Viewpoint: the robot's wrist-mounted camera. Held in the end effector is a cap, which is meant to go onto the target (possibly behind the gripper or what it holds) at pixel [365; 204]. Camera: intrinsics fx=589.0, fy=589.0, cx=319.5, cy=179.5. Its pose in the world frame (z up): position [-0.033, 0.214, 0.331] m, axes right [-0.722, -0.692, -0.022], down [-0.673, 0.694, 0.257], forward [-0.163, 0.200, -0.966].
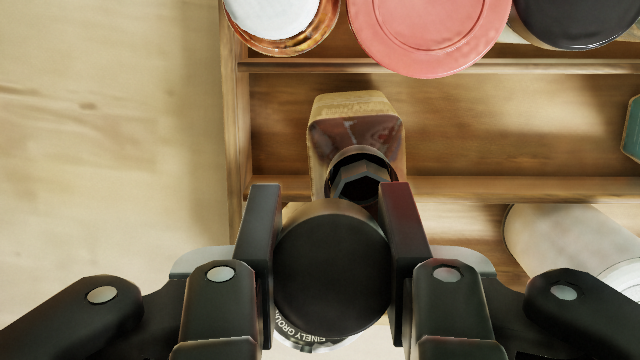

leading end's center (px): (331, 251)
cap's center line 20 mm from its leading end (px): (332, 278)
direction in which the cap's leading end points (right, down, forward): [0.01, -0.16, 0.99]
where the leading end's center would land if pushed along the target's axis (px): (331, 197)
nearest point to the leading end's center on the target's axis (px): (375, 259)
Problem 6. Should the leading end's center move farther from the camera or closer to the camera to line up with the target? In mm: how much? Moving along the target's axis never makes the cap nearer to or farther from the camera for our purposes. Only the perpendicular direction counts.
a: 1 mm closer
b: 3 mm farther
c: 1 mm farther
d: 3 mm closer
b
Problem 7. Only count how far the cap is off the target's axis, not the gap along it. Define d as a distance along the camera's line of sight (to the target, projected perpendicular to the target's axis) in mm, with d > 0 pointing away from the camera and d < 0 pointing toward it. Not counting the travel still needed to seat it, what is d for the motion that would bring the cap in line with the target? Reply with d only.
3
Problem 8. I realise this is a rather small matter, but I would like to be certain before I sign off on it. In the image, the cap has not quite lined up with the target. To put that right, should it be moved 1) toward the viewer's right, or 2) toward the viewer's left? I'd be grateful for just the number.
1
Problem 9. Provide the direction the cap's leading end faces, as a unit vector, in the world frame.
[-0.06, 0.08, -1.00]
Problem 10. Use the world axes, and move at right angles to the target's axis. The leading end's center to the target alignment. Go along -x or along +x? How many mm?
-x, 9 mm
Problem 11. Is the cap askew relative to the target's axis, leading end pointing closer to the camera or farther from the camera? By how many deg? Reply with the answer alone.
farther, 6°
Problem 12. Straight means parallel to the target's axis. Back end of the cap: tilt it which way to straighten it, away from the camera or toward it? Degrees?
Away from the camera, 6°
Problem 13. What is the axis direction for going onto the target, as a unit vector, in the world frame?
[0.00, 0.00, -1.00]
